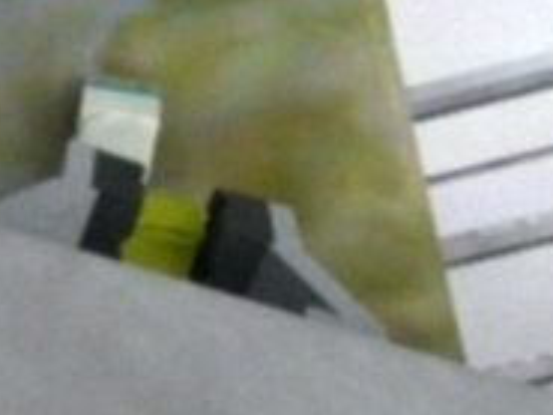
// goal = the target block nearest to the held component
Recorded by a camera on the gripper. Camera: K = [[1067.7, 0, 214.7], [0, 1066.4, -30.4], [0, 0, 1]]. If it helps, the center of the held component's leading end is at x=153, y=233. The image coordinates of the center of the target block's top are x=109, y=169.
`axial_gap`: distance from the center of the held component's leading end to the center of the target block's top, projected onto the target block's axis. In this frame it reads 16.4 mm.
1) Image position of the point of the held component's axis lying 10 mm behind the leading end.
x=153, y=263
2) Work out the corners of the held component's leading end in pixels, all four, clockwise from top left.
x=121, y=190, x=203, y=205, x=184, y=274, x=104, y=260
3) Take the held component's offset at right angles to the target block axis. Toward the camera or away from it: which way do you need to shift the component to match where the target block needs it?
Toward
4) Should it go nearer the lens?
Yes
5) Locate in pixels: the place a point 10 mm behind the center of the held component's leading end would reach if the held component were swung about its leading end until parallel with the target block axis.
x=152, y=263
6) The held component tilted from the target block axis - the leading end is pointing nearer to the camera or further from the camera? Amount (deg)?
0°
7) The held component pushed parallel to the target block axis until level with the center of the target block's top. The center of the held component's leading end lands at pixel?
x=155, y=188
